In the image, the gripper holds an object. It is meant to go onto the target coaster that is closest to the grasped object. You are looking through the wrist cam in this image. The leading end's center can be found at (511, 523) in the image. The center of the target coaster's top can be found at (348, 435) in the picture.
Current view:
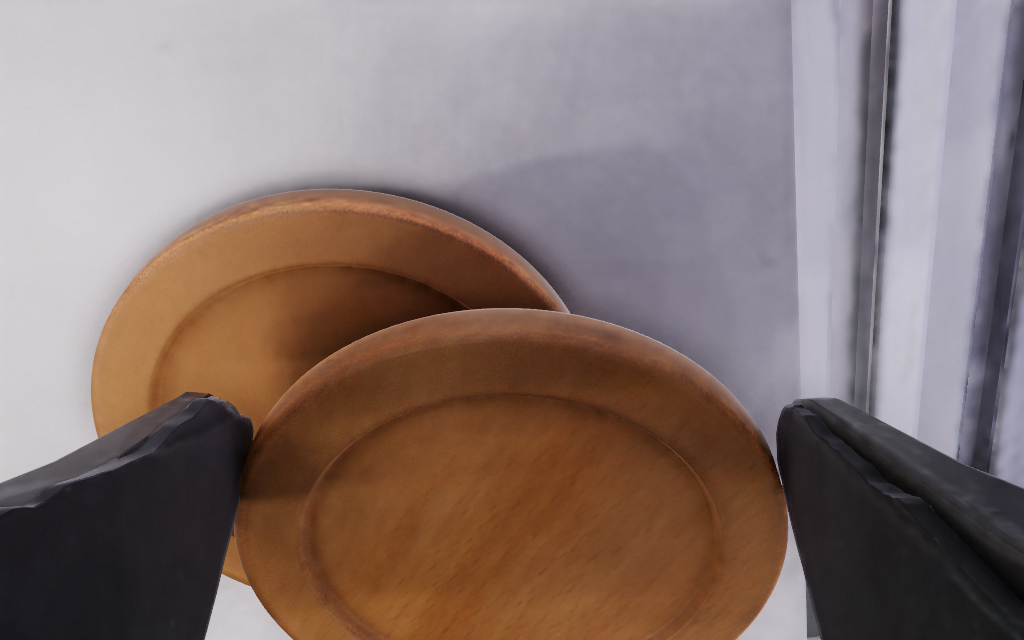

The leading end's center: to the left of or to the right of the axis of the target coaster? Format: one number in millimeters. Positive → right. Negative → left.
30.1

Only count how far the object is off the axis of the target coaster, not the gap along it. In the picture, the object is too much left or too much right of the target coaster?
Too much right

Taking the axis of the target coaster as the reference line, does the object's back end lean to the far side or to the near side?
far side

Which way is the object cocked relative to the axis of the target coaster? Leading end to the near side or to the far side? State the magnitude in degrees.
near side, 3°

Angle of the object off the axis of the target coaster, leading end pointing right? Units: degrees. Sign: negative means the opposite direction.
1

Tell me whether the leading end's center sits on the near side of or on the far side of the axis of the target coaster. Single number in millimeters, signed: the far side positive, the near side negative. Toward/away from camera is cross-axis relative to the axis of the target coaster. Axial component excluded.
3.5

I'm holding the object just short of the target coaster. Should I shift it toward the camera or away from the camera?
I should shift it toward the camera.

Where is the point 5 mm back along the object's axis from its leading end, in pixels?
(511, 546)

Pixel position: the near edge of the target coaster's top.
(356, 205)

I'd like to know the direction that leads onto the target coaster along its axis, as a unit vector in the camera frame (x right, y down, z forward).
[-0.01, -0.53, 0.85]

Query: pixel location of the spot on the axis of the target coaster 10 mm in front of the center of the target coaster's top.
(340, 471)

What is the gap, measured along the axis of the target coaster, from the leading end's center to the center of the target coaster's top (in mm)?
15.8 mm

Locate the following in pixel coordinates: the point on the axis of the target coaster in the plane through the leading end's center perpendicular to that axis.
(335, 494)

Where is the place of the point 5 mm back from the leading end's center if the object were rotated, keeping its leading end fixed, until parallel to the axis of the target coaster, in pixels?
(511, 545)

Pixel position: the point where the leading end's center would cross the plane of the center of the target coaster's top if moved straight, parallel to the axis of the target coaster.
(510, 463)

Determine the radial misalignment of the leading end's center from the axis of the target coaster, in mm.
30.3 mm
